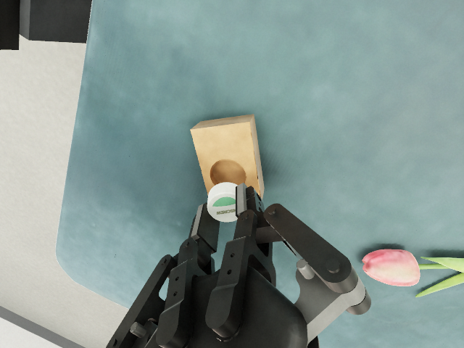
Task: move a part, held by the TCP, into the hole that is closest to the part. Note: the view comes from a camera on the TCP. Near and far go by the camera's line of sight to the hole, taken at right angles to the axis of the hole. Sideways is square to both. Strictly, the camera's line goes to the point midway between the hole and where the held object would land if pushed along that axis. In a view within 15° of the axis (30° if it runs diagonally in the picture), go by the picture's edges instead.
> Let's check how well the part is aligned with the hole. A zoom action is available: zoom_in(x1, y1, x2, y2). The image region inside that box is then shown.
zoom_in(190, 130, 290, 230)
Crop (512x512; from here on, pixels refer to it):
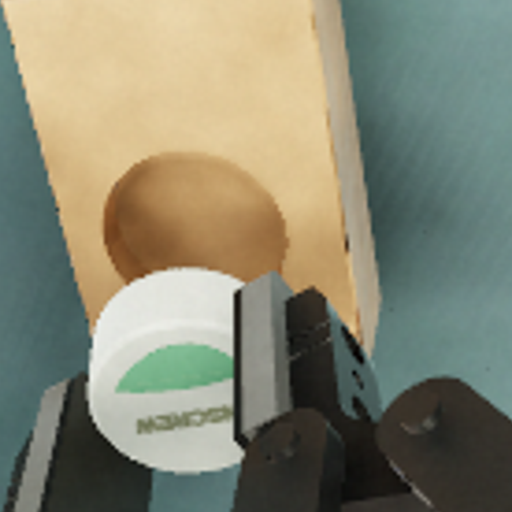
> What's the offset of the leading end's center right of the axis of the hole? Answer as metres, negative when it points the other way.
0.0069
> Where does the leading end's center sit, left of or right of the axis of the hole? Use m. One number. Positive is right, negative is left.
0.0069
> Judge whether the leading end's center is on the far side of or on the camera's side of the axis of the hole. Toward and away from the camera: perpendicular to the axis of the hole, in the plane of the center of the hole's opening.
Far side
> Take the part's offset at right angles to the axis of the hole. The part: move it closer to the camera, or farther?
Closer
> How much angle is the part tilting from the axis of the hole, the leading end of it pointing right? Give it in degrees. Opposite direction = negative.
-13
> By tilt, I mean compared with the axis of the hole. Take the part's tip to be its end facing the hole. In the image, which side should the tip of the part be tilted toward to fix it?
Right
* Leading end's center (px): (189, 346)
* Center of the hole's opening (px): (193, 237)
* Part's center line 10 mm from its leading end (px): (187, 386)
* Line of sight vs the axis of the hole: 31 degrees
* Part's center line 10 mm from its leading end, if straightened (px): (174, 381)
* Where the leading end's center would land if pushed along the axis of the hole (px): (214, 286)
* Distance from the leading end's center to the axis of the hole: 0.0102 m
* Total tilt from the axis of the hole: 13 degrees
